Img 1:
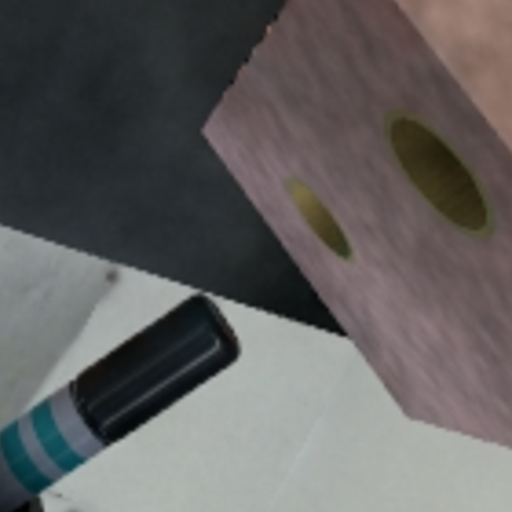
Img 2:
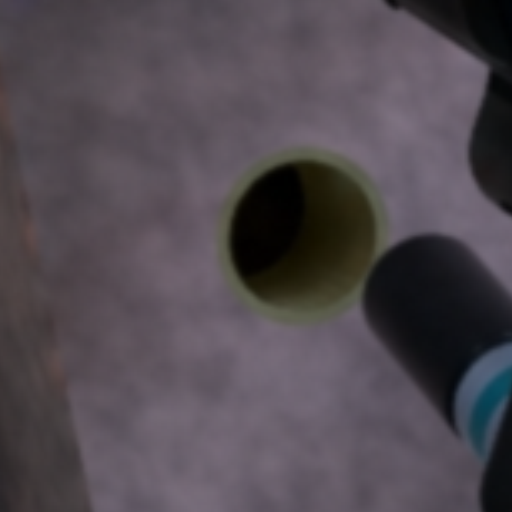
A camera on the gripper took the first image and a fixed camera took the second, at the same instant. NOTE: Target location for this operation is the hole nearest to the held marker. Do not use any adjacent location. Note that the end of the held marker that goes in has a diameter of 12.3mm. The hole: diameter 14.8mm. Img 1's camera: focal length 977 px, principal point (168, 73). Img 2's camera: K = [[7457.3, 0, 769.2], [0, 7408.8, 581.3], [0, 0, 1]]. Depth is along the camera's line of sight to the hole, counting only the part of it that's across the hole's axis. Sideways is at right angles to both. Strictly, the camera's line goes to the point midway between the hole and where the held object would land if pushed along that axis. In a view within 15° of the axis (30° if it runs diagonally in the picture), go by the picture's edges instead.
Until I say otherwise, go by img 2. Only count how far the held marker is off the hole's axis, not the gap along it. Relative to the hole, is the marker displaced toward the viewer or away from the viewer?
Away from the viewer
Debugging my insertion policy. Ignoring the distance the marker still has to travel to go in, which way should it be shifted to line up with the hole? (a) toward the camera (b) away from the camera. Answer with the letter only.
a
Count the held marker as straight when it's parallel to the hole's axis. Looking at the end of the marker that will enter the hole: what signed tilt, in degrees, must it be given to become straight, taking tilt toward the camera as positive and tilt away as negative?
-9°
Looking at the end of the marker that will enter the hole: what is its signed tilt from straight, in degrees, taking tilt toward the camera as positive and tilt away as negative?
9°
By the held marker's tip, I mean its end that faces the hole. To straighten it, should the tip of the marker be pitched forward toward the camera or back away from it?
The tip should be pitched back away from the camera.
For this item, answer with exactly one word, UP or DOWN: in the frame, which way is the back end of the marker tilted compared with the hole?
DOWN
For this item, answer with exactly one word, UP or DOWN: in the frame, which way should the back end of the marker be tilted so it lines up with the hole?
UP
